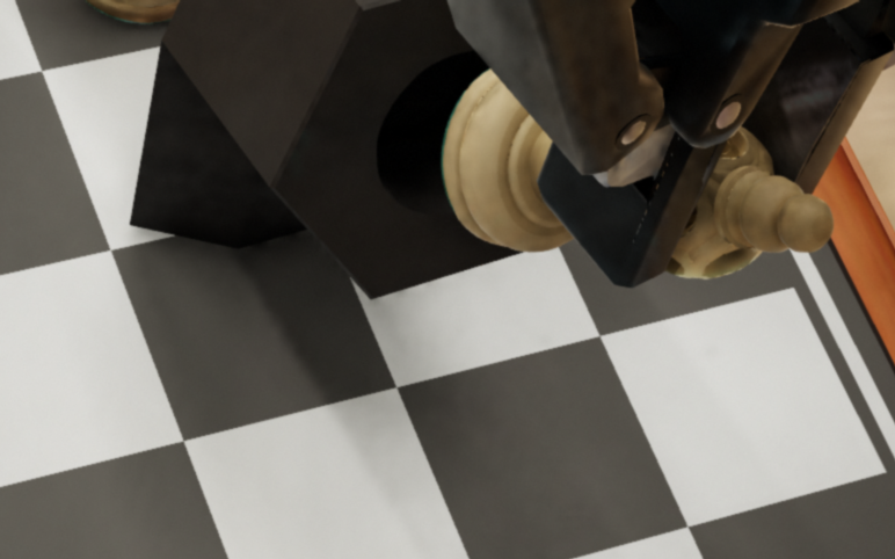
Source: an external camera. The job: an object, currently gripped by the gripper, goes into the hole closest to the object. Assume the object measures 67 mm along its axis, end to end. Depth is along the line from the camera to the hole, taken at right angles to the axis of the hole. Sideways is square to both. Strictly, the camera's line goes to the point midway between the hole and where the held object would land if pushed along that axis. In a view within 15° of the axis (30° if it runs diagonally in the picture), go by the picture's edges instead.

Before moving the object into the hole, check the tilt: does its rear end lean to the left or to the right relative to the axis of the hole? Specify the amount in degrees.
right, 22 degrees

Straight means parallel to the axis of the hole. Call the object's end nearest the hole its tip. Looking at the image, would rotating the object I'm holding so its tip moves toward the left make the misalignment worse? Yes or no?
Yes

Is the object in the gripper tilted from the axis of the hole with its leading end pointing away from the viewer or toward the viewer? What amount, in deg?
away, 9 degrees

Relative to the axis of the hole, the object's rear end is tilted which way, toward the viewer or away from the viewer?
toward

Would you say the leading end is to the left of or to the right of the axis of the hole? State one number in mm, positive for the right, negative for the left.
3.8

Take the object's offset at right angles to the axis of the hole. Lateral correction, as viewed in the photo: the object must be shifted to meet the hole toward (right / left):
Left
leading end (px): (509, 152)
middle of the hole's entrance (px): (461, 133)
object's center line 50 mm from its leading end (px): (739, 208)
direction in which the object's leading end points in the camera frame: [-0.58, -0.22, 0.79]
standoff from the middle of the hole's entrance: 9.2 mm
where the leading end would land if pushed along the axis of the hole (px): (482, 120)
